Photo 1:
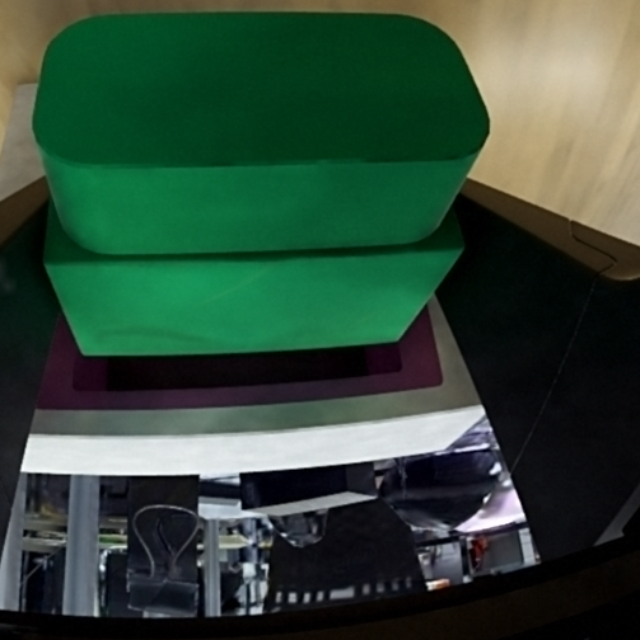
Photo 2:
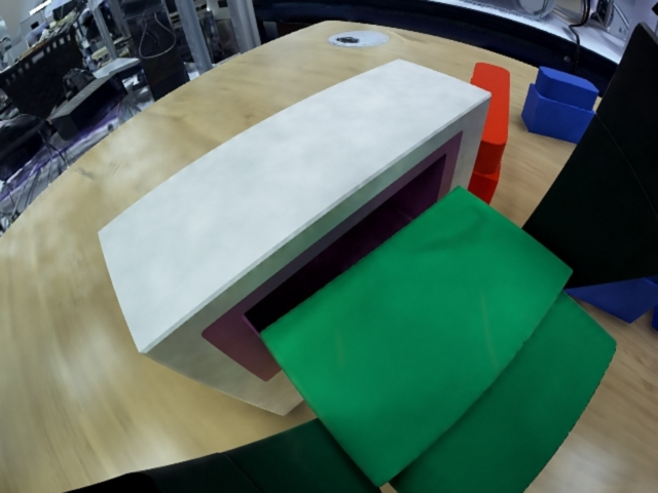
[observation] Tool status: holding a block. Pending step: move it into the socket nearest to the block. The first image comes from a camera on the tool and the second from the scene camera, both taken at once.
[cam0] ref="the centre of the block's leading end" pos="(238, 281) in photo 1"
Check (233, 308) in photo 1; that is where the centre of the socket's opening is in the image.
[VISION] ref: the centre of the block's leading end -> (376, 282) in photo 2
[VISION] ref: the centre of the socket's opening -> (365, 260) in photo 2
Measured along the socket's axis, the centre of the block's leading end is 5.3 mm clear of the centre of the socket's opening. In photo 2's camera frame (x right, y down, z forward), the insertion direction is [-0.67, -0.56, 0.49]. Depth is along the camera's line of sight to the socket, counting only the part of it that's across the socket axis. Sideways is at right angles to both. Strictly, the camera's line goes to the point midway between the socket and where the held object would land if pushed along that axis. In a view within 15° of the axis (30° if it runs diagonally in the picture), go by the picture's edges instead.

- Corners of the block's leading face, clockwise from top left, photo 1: (89, 220), (372, 212), (399, 341), (81, 355)
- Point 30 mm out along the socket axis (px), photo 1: (228, 231)
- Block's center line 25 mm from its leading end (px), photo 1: (248, 216)
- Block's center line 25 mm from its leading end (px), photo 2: (444, 348)
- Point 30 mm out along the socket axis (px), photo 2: (455, 334)
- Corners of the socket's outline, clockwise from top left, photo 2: (240, 316), (447, 151), (430, 230), (283, 362)
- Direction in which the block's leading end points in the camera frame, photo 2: [-0.60, -0.59, 0.54]
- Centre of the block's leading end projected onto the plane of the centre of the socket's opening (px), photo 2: (361, 270)
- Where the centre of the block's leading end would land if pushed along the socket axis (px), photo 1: (239, 293)
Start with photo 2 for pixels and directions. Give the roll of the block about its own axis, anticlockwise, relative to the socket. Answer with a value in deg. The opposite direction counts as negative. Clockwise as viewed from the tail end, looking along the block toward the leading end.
0.8
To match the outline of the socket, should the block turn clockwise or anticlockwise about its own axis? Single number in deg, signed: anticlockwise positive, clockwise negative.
-0.8
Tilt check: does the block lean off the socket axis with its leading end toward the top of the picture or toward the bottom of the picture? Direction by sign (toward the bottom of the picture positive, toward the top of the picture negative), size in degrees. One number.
-3.6
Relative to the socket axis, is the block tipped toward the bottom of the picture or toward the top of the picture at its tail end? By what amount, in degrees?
3.6 deg down
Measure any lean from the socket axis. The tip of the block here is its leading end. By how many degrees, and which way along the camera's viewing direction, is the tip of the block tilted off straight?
3.6° away from the camera
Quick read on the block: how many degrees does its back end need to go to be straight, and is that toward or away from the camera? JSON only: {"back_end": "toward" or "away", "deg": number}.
{"back_end": "away", "deg": 3.6}
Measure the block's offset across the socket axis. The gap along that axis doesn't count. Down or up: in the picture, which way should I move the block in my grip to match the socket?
up
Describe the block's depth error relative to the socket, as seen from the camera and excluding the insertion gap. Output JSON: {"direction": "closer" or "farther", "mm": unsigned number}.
{"direction": "farther", "mm": 3}
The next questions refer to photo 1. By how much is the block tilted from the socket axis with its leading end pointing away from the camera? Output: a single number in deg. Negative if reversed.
1.8
